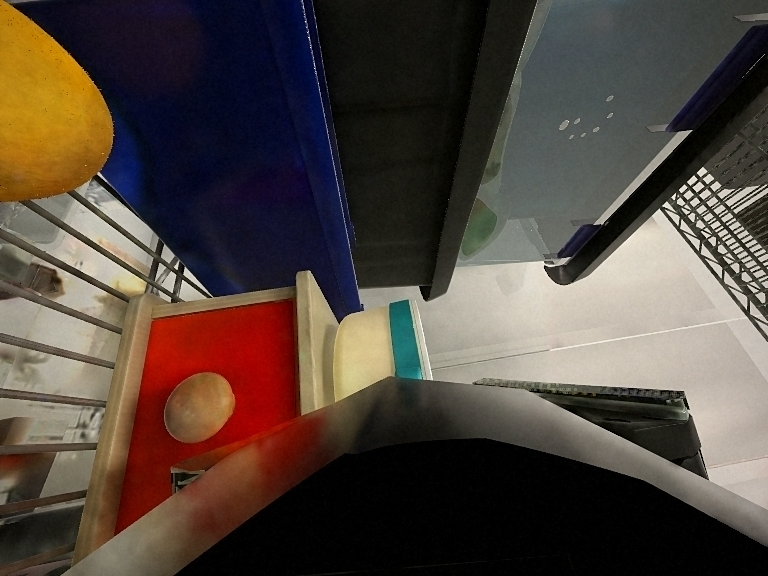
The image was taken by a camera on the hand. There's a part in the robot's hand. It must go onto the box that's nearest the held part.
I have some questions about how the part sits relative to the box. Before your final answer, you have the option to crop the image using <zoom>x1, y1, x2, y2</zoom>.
<zoom>110, 126, 560, 576</zoom>
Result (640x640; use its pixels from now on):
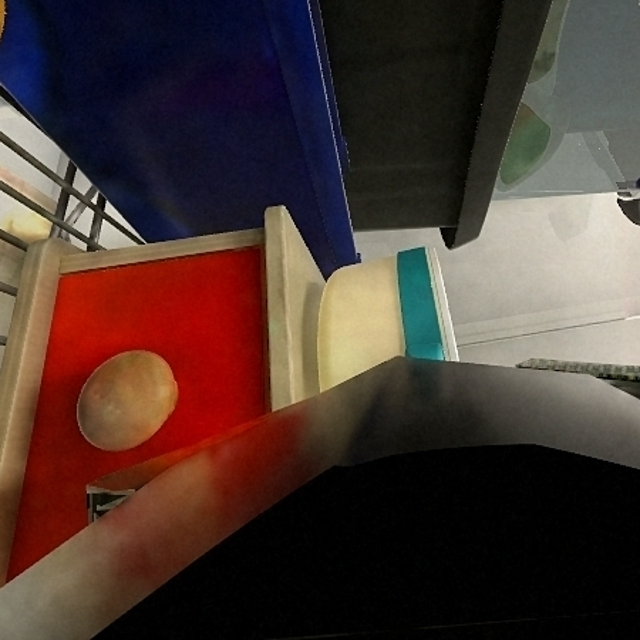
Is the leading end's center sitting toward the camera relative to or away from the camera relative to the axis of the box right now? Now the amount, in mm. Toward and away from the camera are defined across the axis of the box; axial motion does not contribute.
Hard to tell from this view: probably between 4.0 mm toward and 17.0 mm away. A closer look or another angle would help.
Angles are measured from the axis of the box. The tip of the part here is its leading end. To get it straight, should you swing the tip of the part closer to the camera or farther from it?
closer
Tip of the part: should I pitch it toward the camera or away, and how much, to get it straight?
Toward, 8°
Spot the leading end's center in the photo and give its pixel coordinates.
[346, 376]
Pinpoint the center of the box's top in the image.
[322, 383]
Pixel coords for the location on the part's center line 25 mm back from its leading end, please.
[391, 369]
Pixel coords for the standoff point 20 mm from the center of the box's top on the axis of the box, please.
[359, 377]
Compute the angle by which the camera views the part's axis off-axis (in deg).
77
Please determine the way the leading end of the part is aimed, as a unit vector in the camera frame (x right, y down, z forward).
[-0.98, 0.18, 0.07]
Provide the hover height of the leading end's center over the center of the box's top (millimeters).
13.3
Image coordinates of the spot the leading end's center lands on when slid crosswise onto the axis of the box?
[347, 379]
